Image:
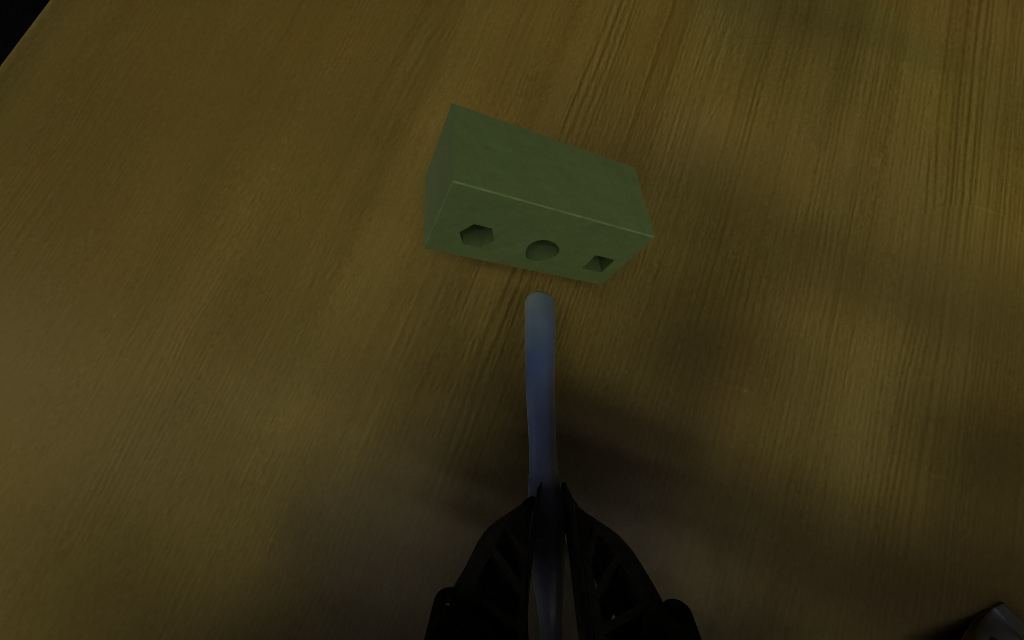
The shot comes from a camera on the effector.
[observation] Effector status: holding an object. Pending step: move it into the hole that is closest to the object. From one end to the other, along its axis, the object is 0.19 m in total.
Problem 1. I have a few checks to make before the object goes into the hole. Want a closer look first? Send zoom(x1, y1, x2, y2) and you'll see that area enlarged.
zoom(450, 210, 670, 430)
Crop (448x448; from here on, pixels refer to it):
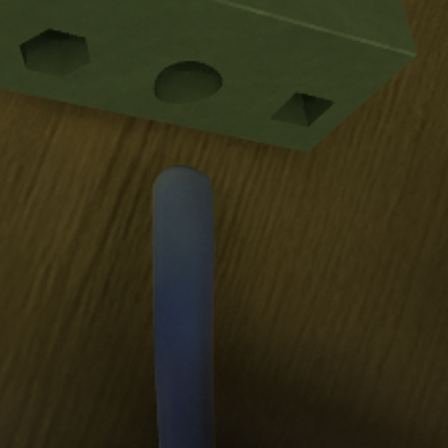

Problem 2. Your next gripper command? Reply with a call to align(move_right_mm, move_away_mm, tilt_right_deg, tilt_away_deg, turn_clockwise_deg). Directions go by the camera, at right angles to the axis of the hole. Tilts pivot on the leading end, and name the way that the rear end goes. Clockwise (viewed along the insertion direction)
align(4.1, -9.7, 5, -1, 0)
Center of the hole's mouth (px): (186, 83)
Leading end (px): (181, 174)
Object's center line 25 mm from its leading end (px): (183, 268)
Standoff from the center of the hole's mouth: 19 mm
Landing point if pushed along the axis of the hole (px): (173, 109)
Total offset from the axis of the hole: 11 mm
